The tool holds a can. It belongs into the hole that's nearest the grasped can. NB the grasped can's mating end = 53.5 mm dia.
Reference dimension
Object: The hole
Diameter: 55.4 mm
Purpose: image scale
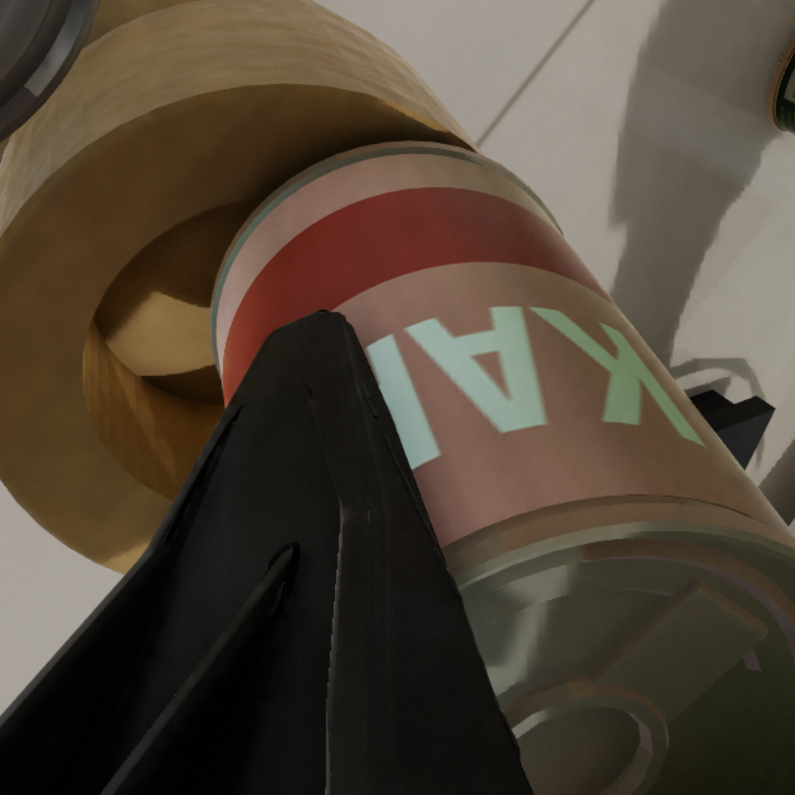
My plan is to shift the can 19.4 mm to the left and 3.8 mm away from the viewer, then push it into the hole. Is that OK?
Yes. It's already straight, so go ahead.
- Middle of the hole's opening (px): [273, 366]
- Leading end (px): [393, 311]
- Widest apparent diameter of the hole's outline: 375 px
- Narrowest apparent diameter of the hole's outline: 314 px
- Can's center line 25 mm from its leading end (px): [434, 407]
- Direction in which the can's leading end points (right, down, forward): [-0.18, -0.41, 0.89]
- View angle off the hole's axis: 33°
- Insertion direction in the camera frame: [-0.20, -0.41, 0.89]
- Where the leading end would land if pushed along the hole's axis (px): [389, 301]
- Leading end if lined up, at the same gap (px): [276, 377]
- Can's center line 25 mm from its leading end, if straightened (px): [438, 407]
